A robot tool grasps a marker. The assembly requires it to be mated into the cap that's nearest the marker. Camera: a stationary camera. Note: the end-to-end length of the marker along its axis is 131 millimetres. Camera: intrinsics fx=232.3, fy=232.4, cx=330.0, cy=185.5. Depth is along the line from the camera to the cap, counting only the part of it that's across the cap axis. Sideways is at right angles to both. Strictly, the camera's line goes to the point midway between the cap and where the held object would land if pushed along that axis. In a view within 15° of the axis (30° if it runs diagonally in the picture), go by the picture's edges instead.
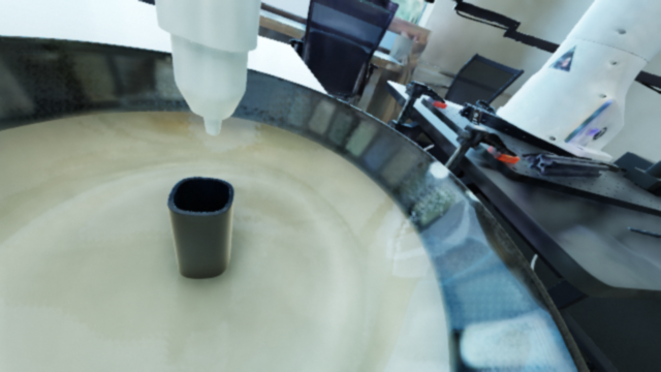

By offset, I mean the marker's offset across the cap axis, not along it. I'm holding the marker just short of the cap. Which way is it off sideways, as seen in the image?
Right.
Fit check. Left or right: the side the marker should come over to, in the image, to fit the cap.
Left
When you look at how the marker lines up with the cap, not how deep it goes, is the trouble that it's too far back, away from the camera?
Yes
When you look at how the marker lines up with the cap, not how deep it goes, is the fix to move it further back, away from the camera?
No
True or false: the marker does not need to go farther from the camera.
True
